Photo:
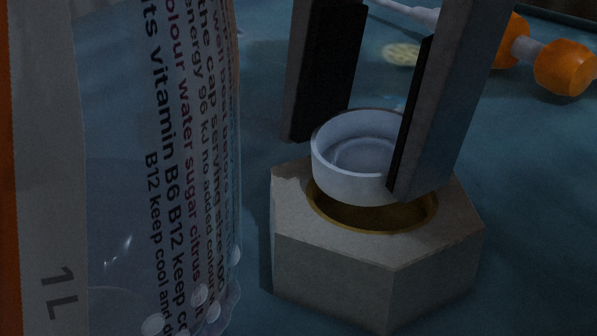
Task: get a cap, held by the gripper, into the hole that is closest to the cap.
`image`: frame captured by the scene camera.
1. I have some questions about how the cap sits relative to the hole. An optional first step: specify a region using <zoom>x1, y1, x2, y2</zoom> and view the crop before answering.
<zoom>270, 90, 490, 310</zoom>
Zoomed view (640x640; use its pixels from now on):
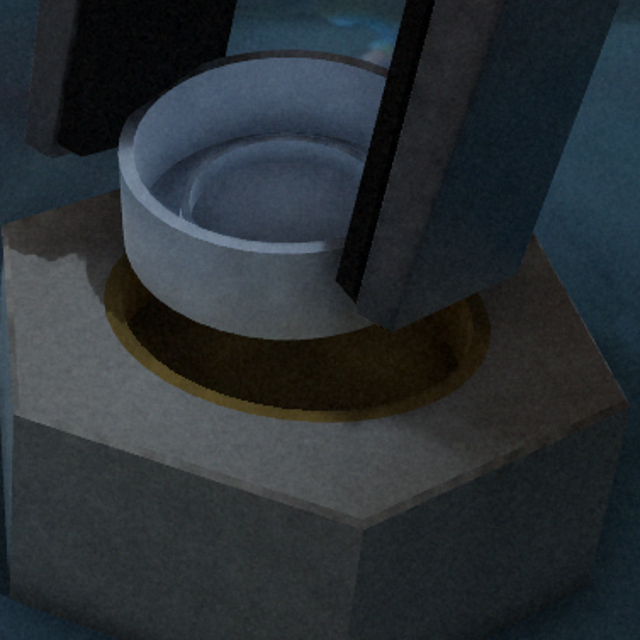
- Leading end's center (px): [285, 235]
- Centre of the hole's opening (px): [295, 305]
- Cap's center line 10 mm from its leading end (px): [286, 160]
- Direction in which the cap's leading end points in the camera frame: [0.07, 0.77, 0.63]
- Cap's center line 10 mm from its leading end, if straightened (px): [295, 152]
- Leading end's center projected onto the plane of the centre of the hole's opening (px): [281, 277]
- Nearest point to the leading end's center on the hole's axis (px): [301, 263]
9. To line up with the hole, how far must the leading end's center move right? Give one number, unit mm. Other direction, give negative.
2
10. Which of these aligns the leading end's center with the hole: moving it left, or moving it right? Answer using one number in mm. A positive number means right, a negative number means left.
2
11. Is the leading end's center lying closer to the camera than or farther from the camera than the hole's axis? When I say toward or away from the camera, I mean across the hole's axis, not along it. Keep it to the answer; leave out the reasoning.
Farther
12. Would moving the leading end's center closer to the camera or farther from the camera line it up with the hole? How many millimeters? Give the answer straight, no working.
Closer, 5 mm
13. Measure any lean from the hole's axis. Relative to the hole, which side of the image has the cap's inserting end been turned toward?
Right
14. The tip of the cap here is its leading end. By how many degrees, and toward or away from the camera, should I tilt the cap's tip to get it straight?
10 degrees, toward the camera.
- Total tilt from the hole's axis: 11°
